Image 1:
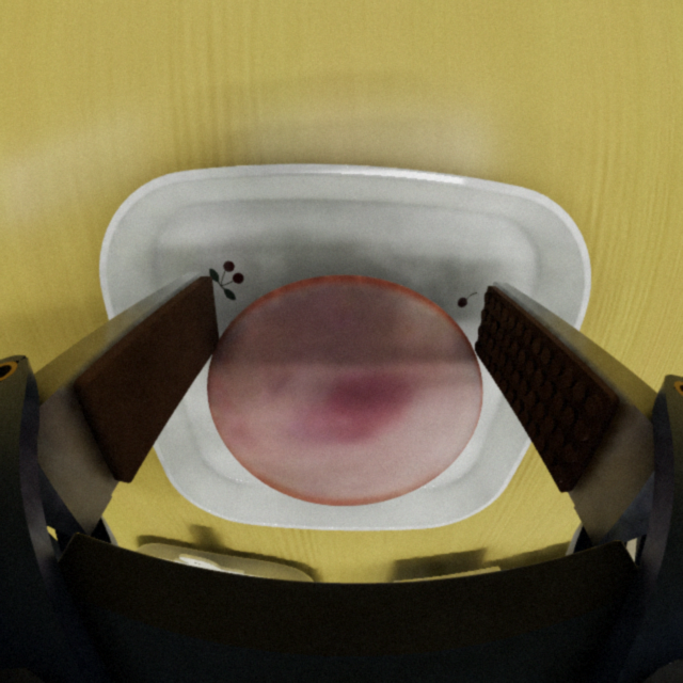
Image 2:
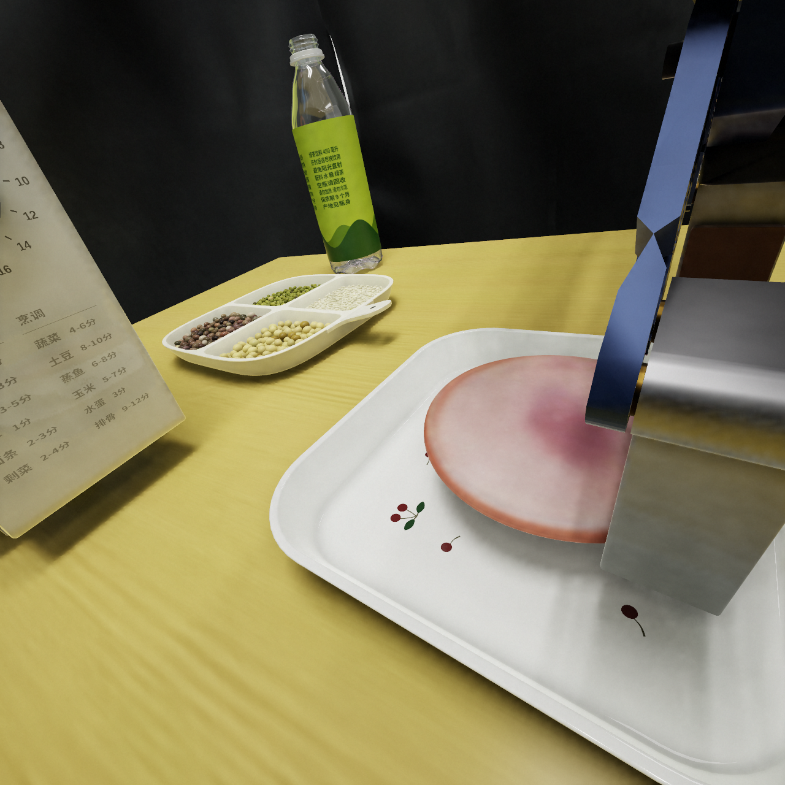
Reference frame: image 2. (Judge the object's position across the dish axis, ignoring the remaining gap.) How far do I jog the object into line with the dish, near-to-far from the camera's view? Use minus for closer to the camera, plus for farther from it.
+2 mm
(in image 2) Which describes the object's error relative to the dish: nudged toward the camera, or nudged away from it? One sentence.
It's nudged toward the camera.
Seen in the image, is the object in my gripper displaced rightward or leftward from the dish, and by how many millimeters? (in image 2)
Rightward, 6 mm
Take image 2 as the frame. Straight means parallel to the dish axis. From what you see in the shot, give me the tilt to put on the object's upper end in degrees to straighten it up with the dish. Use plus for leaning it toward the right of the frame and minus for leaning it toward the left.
-4°
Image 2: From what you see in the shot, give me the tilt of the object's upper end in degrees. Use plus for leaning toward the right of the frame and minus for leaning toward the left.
4°
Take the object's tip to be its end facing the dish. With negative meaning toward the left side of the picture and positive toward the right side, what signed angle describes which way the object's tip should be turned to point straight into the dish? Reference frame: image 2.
+4°
